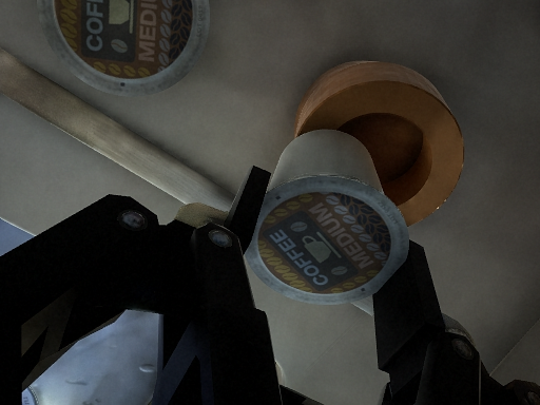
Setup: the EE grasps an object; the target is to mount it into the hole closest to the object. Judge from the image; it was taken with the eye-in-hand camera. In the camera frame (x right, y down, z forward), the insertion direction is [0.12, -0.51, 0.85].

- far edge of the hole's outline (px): (377, 210)
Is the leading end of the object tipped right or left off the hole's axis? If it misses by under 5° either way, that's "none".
none
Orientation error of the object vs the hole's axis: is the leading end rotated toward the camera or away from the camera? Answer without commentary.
toward
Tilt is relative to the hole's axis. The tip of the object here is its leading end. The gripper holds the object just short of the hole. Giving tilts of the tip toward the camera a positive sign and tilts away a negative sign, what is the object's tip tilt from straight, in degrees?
+3.6°
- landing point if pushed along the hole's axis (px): (325, 170)
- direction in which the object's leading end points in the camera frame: [0.11, -0.57, 0.82]
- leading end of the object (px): (325, 171)
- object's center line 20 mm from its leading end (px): (324, 200)
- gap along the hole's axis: 1.3 mm
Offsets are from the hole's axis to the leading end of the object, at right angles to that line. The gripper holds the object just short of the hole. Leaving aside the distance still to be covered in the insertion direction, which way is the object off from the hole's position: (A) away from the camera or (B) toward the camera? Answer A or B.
A
